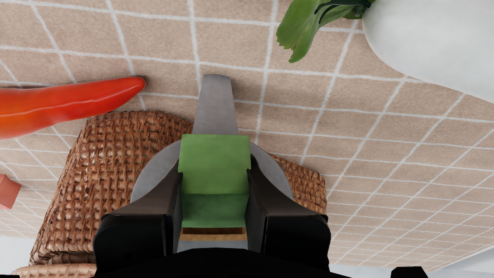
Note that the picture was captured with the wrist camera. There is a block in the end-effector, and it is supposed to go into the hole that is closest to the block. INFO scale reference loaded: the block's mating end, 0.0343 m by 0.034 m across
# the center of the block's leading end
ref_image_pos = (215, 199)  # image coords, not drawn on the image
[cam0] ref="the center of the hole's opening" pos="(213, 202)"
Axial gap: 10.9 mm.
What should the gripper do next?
Swing the block's back end 9.6° closer to the camera, pivoting on its leading end. Shift the block 2.2 mm farther from the camera. Then push it straight in.
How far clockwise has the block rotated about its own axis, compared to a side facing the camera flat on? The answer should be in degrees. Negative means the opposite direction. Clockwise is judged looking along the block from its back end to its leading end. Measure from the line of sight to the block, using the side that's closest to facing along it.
1.3
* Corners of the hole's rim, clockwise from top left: (184, 173), (244, 174), (246, 234), (179, 234)
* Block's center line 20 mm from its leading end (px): (215, 178)
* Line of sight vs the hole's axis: 20.4°
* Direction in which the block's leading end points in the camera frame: [-0.07, 0.64, 0.76]
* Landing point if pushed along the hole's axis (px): (214, 206)
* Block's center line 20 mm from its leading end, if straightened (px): (215, 184)
